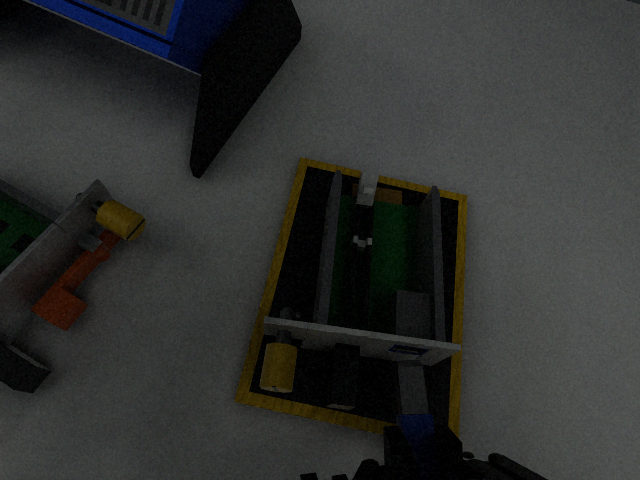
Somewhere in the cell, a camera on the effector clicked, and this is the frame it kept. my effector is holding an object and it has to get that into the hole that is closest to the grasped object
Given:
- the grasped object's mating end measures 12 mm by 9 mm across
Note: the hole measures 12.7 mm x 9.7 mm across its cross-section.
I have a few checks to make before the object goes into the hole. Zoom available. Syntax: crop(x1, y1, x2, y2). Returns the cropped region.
crop(370, 280, 540, 450)
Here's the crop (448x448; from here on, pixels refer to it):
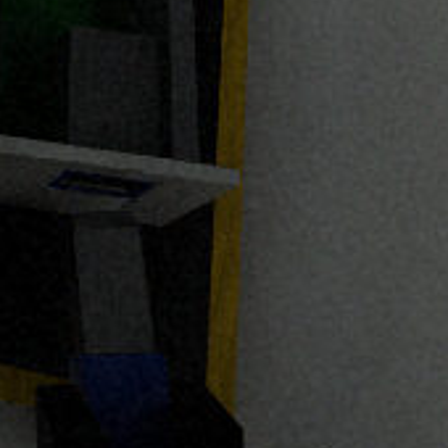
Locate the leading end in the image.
[98, 214]
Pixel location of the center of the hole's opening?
[101, 185]
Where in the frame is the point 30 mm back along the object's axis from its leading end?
[119, 400]
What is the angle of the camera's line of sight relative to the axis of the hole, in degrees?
76°
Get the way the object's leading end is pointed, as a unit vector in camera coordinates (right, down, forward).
[-0.03, -0.91, 0.42]
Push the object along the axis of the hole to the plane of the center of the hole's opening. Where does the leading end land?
[98, 180]
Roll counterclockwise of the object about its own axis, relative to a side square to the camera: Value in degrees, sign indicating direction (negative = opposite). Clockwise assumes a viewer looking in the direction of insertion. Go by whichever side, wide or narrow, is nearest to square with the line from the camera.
-13
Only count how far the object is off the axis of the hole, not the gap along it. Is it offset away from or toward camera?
Toward
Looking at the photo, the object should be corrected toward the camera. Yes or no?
No
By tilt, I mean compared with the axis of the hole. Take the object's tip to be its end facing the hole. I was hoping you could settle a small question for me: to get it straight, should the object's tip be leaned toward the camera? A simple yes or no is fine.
No
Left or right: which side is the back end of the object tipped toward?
Right
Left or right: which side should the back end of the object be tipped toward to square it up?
Left
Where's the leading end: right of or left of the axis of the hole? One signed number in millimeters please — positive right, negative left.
-0.6
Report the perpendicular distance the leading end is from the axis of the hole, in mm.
3.3 mm
